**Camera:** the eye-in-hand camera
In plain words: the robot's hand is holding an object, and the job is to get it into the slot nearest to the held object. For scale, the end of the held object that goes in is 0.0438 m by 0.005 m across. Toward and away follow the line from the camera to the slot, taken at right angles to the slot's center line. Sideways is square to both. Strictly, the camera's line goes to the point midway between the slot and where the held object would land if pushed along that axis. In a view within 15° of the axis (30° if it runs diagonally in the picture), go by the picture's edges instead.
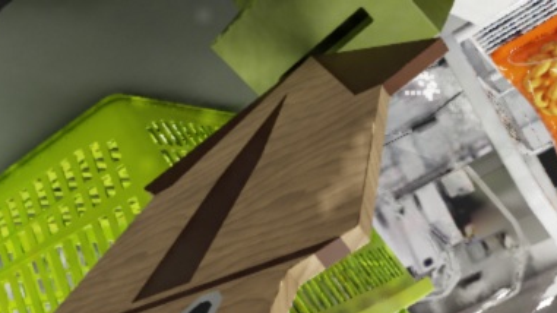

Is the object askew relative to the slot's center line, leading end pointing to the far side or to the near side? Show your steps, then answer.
Leading end at (314, 61)
50 mm back along its center line: (266, 137)
If it were straight, that would be at (267, 134)
The difference has a component of 3.3 px to the far side
At about 2.43 px/mm, that's 3.3 / 2.43 = 1.4 mm
Its back end leans asin(1.4 / 50) = 2° that way, so its leading end points to the near side
Final answer: Near side

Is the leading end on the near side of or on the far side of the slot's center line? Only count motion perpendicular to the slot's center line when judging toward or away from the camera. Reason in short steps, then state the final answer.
Leading end at (314, 61), slot at (323, 51)
Gap along the axis ≈ 2.2 mm
Pushed straight in, it lands at (316, 58)
Its miss has a component of 9.5 px to the far side
Scale that way ≈ 2.41 px/mm
Offset = 9.5 / 2.41 = 3.9 mm
Final answer: Far side

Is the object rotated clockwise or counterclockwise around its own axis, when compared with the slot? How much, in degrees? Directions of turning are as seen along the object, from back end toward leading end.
10 degrees clockwise
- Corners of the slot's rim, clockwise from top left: (276, 79), (361, 6), (374, 20), (288, 92)
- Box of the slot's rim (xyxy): [276, 6, 374, 92]
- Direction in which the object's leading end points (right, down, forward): [0.39, -0.66, 0.64]
